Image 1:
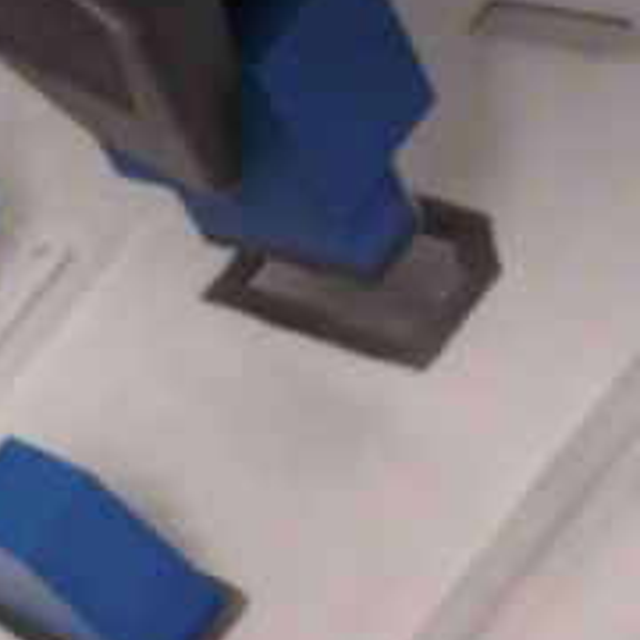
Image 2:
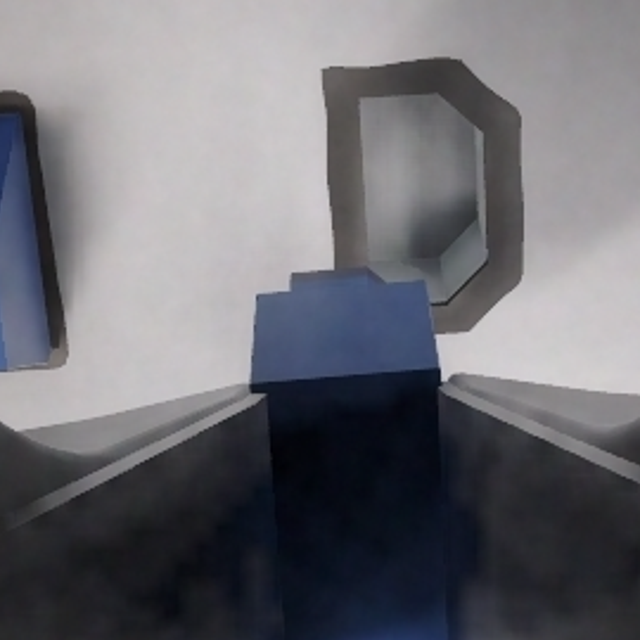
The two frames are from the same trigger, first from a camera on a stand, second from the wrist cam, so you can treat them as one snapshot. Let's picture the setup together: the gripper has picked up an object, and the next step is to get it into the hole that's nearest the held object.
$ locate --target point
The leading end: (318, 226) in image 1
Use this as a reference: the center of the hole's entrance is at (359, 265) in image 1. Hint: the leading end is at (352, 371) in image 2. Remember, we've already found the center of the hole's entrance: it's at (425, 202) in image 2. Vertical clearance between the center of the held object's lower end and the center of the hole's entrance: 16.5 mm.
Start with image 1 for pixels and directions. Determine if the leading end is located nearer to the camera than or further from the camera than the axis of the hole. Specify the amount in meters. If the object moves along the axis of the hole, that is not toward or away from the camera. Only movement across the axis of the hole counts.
0.010 m nearer

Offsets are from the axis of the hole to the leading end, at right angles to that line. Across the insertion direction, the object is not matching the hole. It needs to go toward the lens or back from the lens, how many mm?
Back from the lens, 10 mm.

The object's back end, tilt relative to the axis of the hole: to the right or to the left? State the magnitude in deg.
1° left

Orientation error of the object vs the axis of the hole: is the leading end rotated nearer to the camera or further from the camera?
Nearer

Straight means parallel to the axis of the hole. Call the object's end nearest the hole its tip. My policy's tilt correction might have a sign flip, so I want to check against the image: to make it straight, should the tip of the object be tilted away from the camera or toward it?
The tip should be tilted away from the camera.
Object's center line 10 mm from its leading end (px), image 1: (270, 142)
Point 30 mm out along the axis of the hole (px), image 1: (233, 29)
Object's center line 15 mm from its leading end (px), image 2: (356, 453)
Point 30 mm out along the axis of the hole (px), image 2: (446, 346)
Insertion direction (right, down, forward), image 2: [-0.01, -0.41, 0.91]
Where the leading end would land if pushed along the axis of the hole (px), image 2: (350, 292)
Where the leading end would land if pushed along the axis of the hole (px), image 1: (384, 348)
